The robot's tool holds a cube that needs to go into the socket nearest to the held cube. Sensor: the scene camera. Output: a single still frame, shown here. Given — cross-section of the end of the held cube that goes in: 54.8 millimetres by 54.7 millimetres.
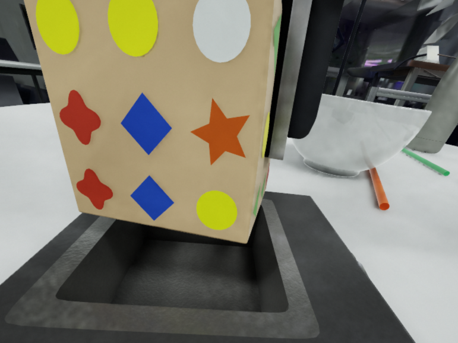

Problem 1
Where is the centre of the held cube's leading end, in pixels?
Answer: (192, 200)

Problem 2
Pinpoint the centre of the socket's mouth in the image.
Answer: (193, 235)

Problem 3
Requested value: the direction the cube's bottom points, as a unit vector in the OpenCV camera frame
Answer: [-0.09, 0.90, 0.43]

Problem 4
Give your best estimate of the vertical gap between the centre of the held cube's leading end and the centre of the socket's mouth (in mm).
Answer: 7 mm

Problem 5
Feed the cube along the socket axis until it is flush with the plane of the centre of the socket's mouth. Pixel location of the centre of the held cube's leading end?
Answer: (192, 214)

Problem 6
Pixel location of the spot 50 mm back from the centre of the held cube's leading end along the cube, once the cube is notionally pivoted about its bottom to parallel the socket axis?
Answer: (195, 38)

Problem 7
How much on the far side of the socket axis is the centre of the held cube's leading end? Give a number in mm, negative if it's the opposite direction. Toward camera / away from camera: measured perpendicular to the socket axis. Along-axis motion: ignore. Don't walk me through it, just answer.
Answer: 14

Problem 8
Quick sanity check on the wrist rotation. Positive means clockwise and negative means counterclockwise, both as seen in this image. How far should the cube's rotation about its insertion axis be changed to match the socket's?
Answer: -15°

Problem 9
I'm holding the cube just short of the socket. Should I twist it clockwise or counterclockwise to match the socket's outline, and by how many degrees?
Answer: Counterclockwise, 15 degrees.

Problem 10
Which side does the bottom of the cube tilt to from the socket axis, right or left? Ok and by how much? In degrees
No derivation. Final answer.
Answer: Right, 1°

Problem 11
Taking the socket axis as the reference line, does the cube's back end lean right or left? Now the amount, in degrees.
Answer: Left, 1°

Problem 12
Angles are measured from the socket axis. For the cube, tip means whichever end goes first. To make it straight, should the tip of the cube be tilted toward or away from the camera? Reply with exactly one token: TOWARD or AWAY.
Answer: AWAY

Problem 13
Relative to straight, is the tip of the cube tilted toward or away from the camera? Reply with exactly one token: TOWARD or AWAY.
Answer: TOWARD

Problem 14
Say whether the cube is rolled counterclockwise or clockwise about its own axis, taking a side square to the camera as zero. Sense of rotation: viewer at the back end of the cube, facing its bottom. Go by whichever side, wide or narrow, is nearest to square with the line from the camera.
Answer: Clockwise
